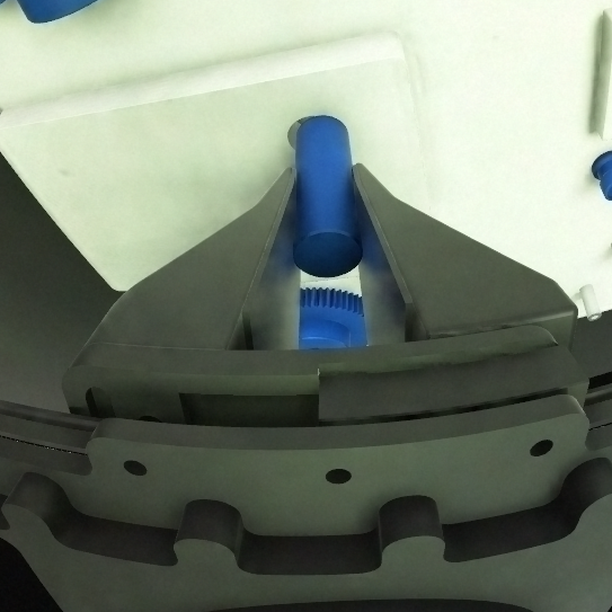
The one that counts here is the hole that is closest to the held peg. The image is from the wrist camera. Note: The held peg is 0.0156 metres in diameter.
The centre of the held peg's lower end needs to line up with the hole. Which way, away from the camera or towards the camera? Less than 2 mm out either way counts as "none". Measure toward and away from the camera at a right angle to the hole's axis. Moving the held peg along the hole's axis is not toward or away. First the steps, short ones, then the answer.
Leading end at (322, 137), hole at (315, 137)
Gap along the axis ≈ 4.2 mm
Pushed straight in, it lands at (322, 127)
Its miss has a component of 10.0 px towards the camera
Scale that way ≈ 2.42 px/mm
Offset = 10.0 / 2.42 = 4.1 mm
So: away

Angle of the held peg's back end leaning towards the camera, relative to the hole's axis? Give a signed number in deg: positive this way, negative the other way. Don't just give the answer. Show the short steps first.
If it were straight, the held peg would be seen about 43° from end-on
It's seen about 33° from end-on
Its back end leans 43 - 33 = 10° towards the camera, so its leading end points away from the camera
So: 10

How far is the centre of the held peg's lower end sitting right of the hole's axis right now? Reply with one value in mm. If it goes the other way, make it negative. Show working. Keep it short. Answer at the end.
Leading end at (322, 137), hole at (315, 137)
Gap along the axis ≈ 4.2 mm
Pushed straight in, it lands at (322, 127)
Its miss has a component of 6.5 px right
Scale that way ≈ 3.28 px/mm
Offset = 6.5 / 3.28 = 2.0 mm
So: 2.0
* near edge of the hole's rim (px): (316, 116)
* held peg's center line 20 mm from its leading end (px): (324, 177)
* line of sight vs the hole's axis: 43°
